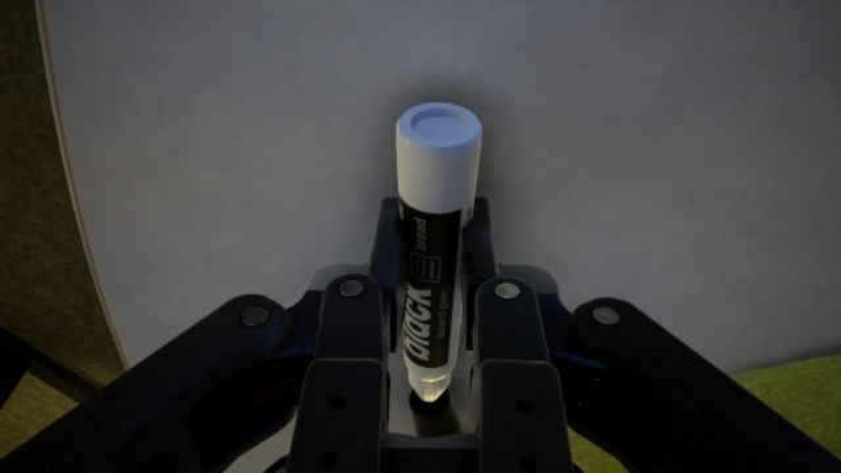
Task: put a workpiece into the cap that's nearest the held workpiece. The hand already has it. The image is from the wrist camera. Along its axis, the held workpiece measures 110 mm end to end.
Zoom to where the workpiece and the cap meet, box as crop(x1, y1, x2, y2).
crop(350, 310, 500, 460)
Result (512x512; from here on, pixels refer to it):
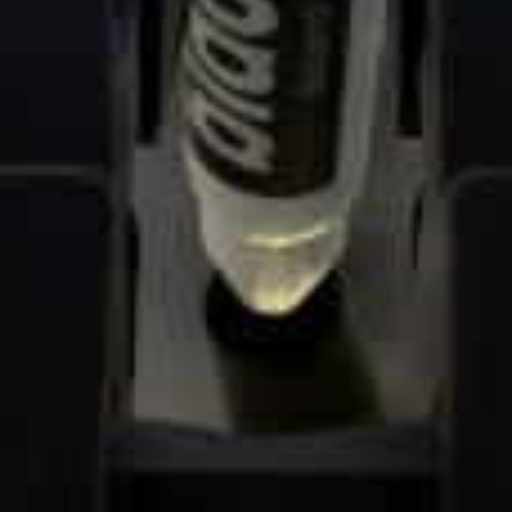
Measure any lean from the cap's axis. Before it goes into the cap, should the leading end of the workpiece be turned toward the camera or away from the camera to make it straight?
toward
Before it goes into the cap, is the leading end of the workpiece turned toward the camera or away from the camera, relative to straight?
away
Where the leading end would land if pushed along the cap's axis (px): [282, 311]
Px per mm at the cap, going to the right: 9.4
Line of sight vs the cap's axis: 33°
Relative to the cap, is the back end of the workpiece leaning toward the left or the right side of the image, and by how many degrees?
Toward the right side, 10 degrees
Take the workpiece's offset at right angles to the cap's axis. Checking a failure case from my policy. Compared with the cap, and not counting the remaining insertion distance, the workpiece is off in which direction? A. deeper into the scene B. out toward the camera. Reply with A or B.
B
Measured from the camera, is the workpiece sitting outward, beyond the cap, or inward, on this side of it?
Inward
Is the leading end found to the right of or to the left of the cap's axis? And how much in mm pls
0.6 mm right
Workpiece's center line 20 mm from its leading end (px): [275, 169]
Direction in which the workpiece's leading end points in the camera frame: [-0.01, 0.72, 0.70]
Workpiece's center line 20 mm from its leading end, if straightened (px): [237, 162]
